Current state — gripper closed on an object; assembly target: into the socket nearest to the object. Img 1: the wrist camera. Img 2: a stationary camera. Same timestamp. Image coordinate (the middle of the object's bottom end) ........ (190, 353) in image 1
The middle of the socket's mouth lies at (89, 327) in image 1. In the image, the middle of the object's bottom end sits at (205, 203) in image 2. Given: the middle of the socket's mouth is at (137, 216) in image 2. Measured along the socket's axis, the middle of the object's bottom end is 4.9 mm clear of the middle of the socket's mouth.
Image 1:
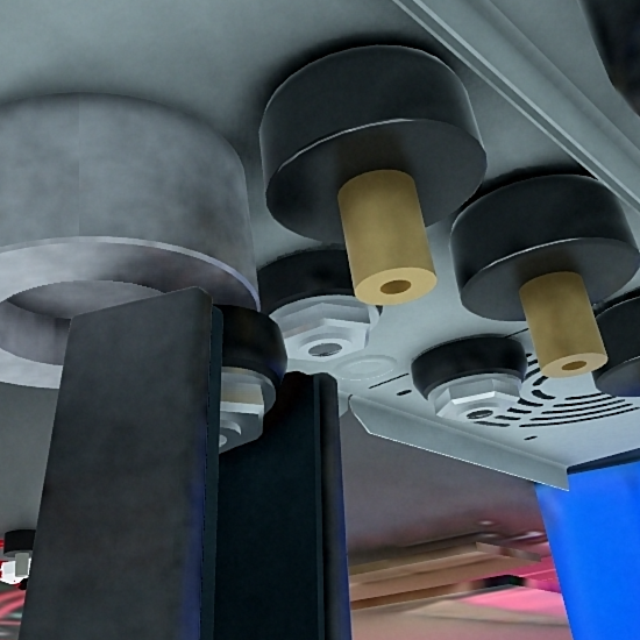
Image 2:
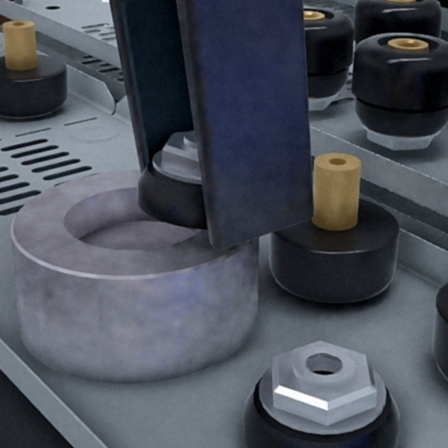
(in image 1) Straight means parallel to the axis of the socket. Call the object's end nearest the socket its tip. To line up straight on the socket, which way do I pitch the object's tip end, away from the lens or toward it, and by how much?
Toward the lens, 4.5°

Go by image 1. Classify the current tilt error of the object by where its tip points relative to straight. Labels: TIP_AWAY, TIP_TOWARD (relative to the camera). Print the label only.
TIP_AWAY

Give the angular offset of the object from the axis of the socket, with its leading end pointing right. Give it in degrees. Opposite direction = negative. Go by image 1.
-3.8

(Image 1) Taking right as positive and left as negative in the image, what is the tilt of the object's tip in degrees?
-3.8°

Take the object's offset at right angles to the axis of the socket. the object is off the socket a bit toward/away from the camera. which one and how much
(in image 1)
away, 0.8 mm

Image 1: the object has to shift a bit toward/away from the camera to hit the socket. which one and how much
toward, 0.8 mm

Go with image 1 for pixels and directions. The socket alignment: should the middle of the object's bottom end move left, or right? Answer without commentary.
left

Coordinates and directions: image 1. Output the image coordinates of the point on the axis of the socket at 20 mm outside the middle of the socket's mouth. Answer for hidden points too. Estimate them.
(90, 451)

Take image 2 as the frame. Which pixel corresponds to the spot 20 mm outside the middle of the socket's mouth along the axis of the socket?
(134, 132)

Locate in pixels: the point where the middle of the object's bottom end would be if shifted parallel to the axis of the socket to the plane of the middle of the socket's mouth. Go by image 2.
(205, 223)

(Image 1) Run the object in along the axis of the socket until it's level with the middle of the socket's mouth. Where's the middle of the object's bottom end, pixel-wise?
(188, 324)

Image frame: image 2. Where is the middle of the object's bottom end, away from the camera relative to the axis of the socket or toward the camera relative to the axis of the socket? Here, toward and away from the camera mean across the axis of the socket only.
toward
